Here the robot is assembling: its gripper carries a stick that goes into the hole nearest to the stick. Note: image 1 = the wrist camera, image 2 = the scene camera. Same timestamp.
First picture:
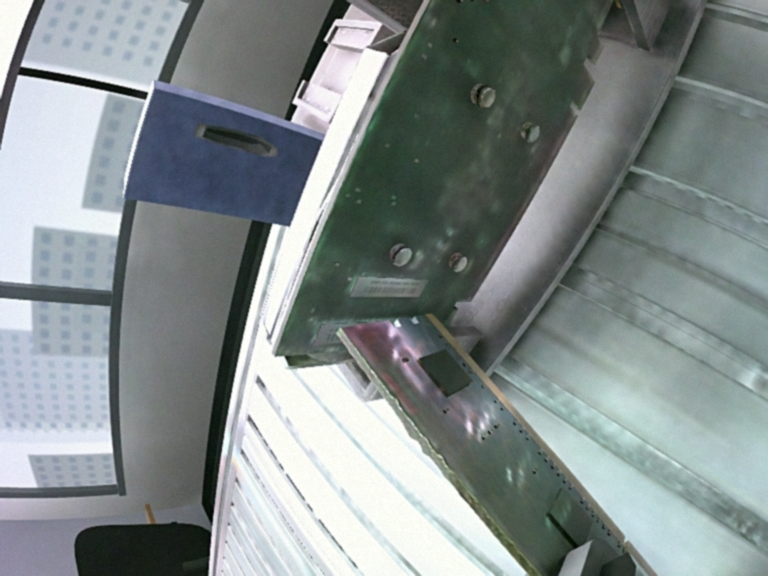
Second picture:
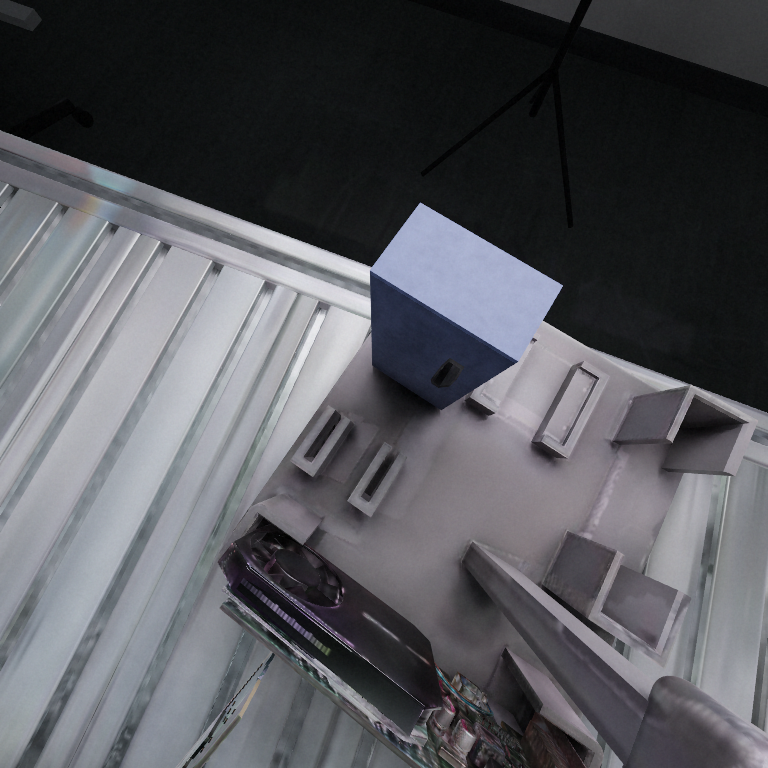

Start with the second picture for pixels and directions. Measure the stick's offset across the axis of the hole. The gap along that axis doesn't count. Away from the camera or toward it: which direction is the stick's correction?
Away from the camera.
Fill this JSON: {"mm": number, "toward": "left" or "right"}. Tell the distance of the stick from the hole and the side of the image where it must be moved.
{"mm": 1.7, "toward": "left"}
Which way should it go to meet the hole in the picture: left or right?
Left
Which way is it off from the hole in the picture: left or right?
Right
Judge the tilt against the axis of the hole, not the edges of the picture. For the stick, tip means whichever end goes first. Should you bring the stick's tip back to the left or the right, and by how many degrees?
The left, 7°
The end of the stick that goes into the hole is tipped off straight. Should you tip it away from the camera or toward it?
away
